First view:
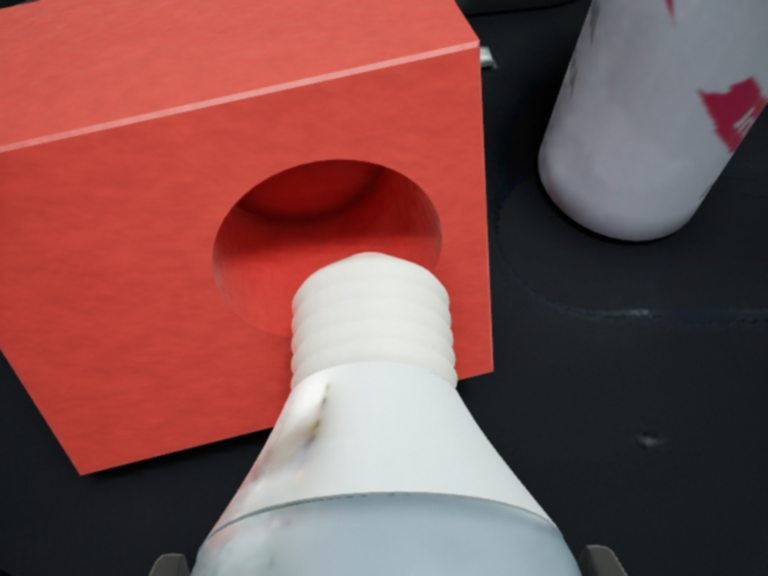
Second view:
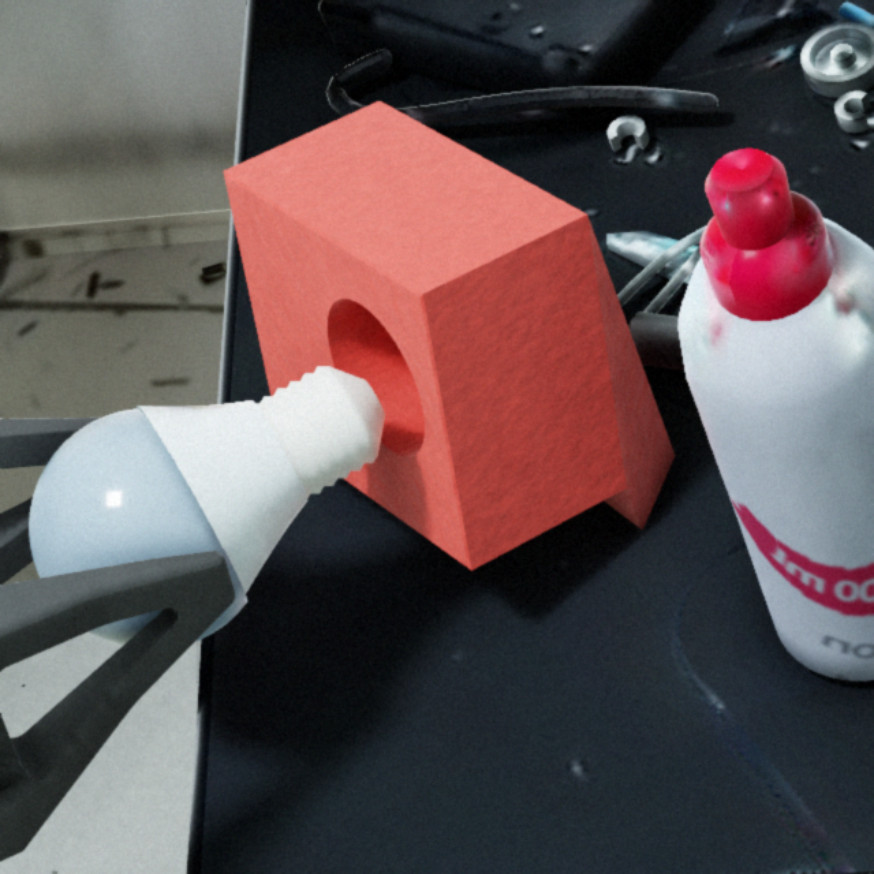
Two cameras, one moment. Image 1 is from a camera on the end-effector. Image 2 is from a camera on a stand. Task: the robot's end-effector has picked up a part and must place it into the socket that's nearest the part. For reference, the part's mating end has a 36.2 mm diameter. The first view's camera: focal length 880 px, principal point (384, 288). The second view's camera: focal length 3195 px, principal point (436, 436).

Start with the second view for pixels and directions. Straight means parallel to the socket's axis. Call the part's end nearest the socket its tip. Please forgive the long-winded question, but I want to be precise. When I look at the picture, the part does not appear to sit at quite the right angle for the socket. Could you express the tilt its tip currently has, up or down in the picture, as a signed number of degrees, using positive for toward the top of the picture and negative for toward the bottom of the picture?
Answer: +3°
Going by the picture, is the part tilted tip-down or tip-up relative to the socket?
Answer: tip-up
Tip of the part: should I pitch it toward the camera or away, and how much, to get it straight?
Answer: Away, 16°
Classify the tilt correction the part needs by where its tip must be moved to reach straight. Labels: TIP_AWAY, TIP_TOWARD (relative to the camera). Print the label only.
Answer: TIP_AWAY
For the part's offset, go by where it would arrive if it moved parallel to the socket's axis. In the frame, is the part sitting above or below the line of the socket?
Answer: Below
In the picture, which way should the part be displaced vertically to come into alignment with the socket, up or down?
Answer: Up
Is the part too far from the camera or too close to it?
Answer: Too close to the camera, by 4.4 mm.
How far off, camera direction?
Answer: 4.4 mm too close to the camera.
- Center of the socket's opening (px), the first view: (329, 257)
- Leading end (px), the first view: (369, 269)
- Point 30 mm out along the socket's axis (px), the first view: (365, 387)
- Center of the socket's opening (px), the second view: (375, 378)
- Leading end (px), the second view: (374, 398)
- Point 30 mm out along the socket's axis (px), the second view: (268, 430)
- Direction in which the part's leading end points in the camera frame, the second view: [0.86, -0.49, 0.14]
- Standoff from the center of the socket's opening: 0.0044 m
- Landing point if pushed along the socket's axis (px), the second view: (389, 390)
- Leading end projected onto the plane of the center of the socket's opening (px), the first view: (363, 253)
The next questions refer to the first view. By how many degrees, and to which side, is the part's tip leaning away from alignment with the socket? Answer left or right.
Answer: 12 degrees, right
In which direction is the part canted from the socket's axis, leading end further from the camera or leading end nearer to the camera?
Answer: Nearer
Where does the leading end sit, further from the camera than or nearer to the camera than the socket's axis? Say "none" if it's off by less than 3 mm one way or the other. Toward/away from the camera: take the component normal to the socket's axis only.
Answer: none
